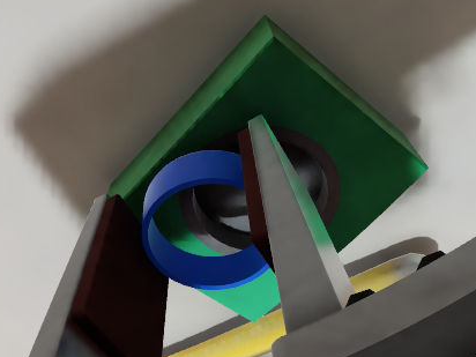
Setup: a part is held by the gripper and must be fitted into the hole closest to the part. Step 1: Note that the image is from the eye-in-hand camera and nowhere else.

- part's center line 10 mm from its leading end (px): [213, 232]
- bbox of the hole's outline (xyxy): [192, 138, 327, 251]
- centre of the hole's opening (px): [260, 198]
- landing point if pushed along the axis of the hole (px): [212, 190]
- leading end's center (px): [212, 209]
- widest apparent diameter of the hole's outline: 136 px
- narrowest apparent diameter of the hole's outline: 111 px
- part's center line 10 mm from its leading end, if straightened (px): [212, 233]
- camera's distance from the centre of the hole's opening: 14.2 cm
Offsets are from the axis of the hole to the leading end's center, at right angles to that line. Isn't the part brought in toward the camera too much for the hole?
Yes
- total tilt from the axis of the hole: 1°
